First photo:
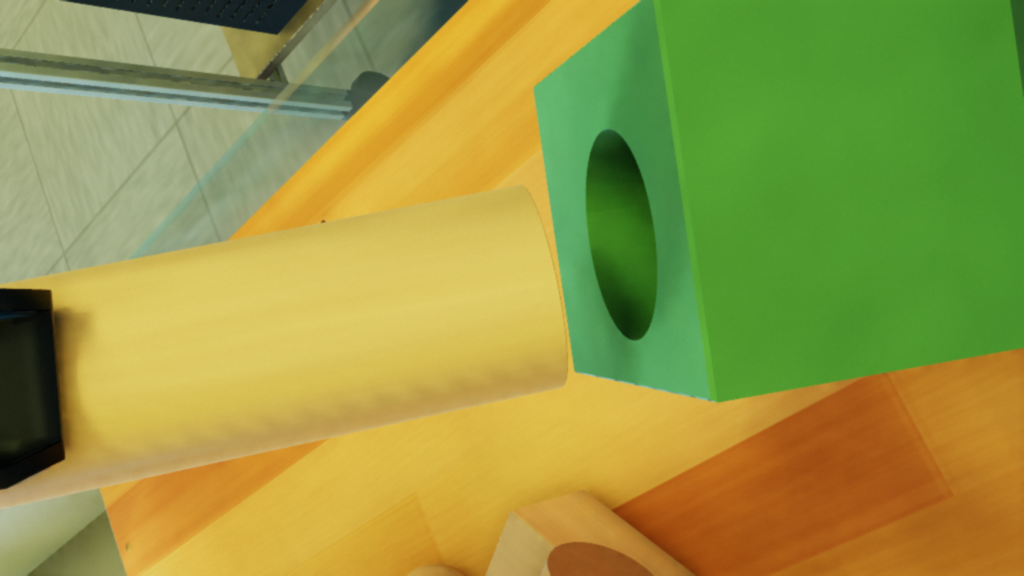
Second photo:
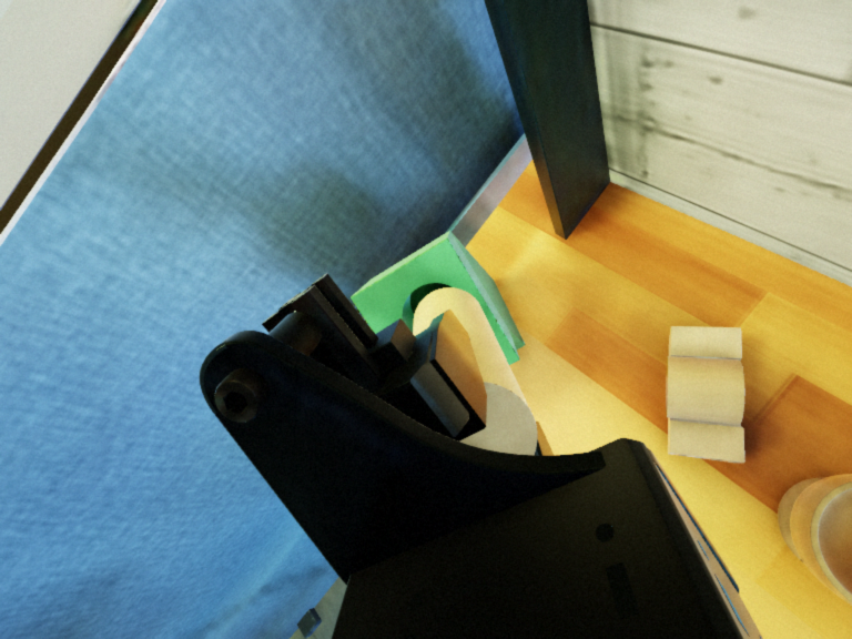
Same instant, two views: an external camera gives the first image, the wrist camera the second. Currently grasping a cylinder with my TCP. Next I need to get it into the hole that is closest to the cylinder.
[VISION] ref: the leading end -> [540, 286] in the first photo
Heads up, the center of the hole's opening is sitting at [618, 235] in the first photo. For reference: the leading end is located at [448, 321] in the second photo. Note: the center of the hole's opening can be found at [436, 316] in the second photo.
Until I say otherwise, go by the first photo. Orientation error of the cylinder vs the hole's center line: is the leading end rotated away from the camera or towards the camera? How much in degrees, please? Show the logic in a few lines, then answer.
If it were straight, the cylinder would be seen about 76° from end-on
It's seen about 81° from end-on
Its tail end leans 81 - 76 = 5° away from the camera, so its leading end points towards the camera
So: Towards, 5°

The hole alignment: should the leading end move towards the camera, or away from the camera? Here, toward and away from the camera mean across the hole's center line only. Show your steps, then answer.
The first photo: leading end at [540, 286], hole at [618, 235]
The second photo: leading end at [448, 321], hole at [436, 316]
Let g be the gap along the axis, d the offset away from the first photo's camera, and s the offset downward in the first photo
s ≈ 5.5 mm
In the first photo it looks 12.0 mm out along the axis: 0.95 g + 0.31 d - 0.01 s = 12.0
In the second photo it looks 5.6 mm across the axis (right is positive): 0.68 d + 0.73 s = 5.6
Solving: g = 11.9 mm, d = 2.3 mm
So: Towards

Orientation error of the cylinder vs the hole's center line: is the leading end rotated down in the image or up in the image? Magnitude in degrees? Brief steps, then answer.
Leading end at [540, 286]
50 mm back along its center line: [186, 358]
If it were straight, that would be at [179, 340]
The difference has a component of 19.5 px down in the image
At about 7.41 px/mm, that's 19.5 / 7.41 = 2.6 mm
Its tail end leans asin(2.6 / 50) = 3° that way, so its leading end points up in the image
So: Up, 3°
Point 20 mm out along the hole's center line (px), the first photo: [482, 255]
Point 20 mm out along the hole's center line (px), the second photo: [433, 329]
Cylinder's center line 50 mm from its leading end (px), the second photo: [458, 370]
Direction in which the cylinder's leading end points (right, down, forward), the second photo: [-0.01, -0.29, 0.96]
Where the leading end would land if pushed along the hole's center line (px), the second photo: [449, 314]
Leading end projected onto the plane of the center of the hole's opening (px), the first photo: [619, 274]
